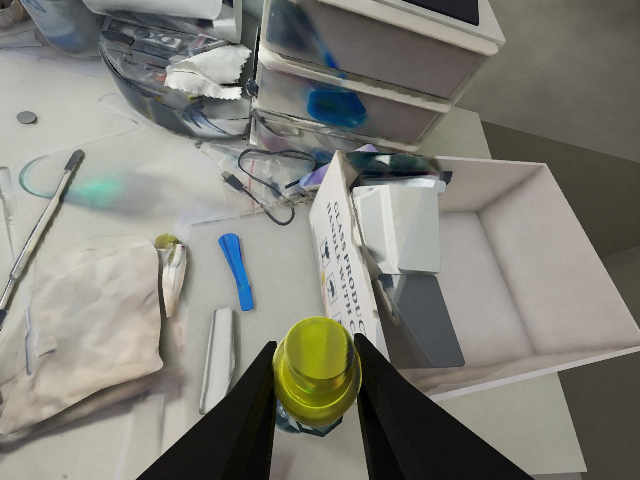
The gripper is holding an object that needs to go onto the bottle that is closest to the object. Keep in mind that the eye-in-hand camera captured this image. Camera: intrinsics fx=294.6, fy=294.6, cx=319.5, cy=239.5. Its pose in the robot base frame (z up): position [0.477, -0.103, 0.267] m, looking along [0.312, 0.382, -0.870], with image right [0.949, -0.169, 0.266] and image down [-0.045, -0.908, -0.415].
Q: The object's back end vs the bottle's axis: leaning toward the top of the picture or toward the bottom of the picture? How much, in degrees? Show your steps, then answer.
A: Leading end at [315, 381]
30 mm back along its center line: [317, 364]
If it were straight, that would be at [341, 382]
The difference has a component of 17.5 px toward the top of the picture
At about 3.81 px/mm, that's 17.5 / 3.81 = 4.6 mm
Its back end leans asin(4.6 / 30) = 9° that way, so its leading end points toward the bottom of the picture
Final answer: Up, 9°
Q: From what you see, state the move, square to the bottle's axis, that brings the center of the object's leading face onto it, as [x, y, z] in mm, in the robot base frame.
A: [3.0, -8.1, 0.0]
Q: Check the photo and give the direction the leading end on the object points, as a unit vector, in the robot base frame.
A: [0.20, -0.19, -0.96]
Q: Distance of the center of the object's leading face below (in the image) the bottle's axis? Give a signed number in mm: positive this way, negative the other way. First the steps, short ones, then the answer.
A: Leading end at [315, 381], bottle at [318, 402]
Gap along the axis ≈ 10.8 mm
Pushed straight on, it lands at [308, 381]
Its miss has a component of 20.9 px toward the top of the picture
Scale that way ≈ 2.8 px/mm
Offset = 20.9 / 2.8 = 7.5 mm
Final answer: -7.5
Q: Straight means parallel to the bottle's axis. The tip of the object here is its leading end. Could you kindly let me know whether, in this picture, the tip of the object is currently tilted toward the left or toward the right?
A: The tip is tilted toward the right.
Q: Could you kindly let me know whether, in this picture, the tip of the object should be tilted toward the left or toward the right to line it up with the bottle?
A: The tip should be tilted toward the left.
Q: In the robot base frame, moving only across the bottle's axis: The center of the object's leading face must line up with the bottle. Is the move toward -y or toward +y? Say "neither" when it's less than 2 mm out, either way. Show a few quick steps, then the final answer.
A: Move to the right ≈ 4.3 mm, along [0.98, -0.18, 0.00]
Move toward the bottom of the picture ≈ 7.5 mm, along [-0.18, -0.98, 0.00]
y: 4.3 × -0.18 + 7.5 × -0.98 = -8.1 mm
Final answer: -y
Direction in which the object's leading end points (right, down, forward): [-0.03, 0.56, 0.83]
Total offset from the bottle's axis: 8.7 mm
